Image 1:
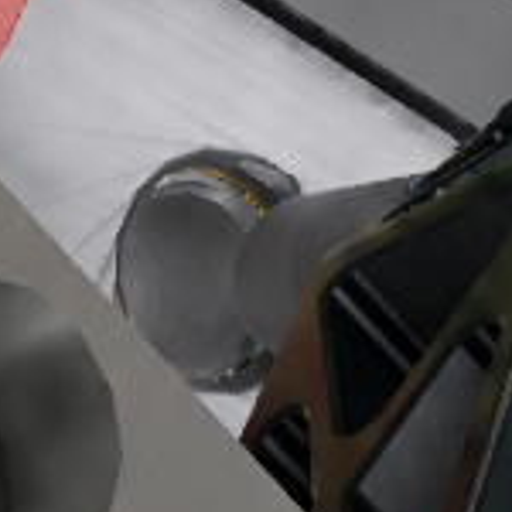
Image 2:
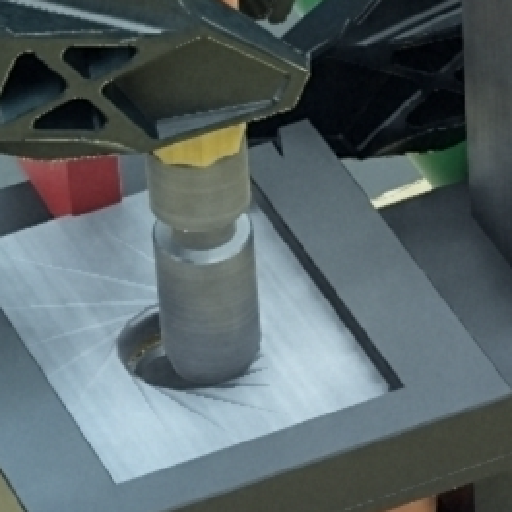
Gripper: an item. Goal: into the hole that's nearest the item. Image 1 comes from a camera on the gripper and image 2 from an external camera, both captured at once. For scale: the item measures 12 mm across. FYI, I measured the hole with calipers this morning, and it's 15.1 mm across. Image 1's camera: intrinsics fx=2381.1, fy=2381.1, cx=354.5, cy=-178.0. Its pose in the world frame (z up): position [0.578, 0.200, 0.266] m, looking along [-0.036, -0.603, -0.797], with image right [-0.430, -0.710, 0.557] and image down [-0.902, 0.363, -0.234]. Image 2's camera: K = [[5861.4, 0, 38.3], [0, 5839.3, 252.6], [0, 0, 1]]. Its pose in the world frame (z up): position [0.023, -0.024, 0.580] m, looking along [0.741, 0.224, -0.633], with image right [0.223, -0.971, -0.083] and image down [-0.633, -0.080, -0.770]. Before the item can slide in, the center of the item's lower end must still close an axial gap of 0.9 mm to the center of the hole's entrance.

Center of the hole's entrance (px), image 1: (224, 270)
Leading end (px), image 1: (289, 283)
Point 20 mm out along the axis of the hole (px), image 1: (385, 243)
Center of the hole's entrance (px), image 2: (188, 343)
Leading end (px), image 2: (213, 357)
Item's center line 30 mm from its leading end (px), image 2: (197, 166)
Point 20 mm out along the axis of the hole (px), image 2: (177, 216)
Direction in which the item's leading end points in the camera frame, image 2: [0.08, 0.76, 0.64]
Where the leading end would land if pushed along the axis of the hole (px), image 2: (213, 363)
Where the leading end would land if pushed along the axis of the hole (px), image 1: (283, 284)
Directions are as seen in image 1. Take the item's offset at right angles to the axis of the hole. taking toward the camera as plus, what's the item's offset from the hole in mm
-5 mm
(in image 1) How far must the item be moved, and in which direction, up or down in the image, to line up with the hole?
2 mm up
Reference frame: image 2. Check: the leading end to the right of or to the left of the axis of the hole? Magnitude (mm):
Right, 3 mm
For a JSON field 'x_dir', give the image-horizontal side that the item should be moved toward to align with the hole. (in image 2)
left
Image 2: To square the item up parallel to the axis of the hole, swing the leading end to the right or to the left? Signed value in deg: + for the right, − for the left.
0
